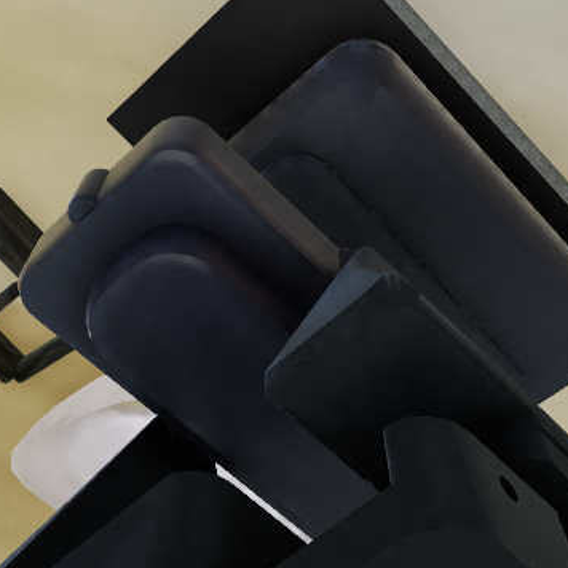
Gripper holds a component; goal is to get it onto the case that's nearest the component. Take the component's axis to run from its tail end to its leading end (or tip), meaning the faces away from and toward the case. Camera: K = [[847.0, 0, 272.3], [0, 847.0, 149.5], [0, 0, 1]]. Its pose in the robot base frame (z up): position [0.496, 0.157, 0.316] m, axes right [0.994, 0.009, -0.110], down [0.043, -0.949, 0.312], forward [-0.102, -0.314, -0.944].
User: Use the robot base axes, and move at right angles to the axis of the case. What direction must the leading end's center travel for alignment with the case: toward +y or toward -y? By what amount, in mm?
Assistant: -y, 12.9 mm
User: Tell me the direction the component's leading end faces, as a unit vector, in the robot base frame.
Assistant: [-0.10, 0.06, -0.99]
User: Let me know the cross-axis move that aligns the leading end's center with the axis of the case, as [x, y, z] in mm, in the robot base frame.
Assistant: [27.1, -12.9, 0.0]
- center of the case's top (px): (392, 297)
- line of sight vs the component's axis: 34°
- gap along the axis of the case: 44.9 mm
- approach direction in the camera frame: [0.11, -0.31, 0.94]
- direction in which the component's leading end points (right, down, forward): [0.01, -0.37, 0.93]
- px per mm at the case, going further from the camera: 3.3
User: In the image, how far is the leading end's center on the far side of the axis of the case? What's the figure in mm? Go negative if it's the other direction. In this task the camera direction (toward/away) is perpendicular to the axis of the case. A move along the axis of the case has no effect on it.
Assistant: -12.1
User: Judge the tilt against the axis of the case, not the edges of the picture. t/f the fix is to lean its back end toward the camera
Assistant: true
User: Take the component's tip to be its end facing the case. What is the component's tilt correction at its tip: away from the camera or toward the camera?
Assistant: The tip needs 4° away from the camera.
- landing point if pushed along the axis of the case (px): (292, 248)
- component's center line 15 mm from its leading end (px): (273, 378)
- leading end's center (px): (274, 335)
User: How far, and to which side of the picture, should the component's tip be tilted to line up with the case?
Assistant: 6° to the right
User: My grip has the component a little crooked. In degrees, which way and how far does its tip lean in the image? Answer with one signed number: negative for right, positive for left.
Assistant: 6°
